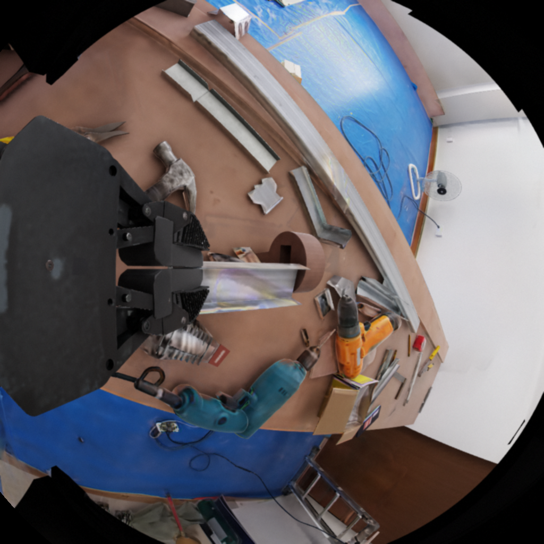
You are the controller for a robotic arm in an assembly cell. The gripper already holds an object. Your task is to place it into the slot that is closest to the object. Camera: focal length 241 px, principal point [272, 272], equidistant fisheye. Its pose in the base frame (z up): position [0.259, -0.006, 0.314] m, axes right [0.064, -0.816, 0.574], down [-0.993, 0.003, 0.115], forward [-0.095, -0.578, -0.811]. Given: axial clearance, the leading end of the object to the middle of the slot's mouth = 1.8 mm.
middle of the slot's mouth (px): [284, 262]
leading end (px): [300, 284]
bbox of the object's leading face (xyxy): [291, 263, 310, 304]
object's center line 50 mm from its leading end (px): [264, 285]
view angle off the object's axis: 48 degrees
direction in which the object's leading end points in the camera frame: [0.81, 0.00, 0.58]
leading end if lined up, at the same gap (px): [283, 262]
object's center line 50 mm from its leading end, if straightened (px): [264, 285]
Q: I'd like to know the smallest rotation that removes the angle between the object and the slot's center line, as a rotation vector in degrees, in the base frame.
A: [0, 0, 0]
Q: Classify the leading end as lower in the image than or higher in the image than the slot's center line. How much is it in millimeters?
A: lower, 26.3 mm
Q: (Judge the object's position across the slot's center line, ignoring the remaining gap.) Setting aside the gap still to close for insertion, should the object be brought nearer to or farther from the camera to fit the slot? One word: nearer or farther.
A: farther
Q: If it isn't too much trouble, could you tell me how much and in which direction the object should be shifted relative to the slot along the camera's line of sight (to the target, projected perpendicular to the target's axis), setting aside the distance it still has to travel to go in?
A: 31.5 mm away from the camera
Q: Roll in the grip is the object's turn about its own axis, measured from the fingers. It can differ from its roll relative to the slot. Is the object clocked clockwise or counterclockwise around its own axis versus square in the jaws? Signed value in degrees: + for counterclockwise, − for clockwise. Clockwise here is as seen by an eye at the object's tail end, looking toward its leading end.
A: -18
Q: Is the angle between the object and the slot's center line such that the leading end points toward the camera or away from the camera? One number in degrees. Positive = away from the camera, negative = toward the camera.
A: 0
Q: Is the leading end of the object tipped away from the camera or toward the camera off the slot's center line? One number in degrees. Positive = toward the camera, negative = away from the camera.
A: 0
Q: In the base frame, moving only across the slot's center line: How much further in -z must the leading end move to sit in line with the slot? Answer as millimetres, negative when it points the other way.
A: 34.5
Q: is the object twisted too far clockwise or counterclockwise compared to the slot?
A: clockwise
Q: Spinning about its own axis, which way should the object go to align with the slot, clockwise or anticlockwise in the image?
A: It should go anticlockwise.
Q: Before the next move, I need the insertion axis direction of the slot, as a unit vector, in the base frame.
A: [0.00, -1.00, 0.00]
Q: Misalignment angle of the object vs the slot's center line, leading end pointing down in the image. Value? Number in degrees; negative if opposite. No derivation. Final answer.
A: 0
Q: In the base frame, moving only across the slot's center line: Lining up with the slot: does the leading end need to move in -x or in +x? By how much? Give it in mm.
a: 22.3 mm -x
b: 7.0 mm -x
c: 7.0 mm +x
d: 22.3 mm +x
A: d
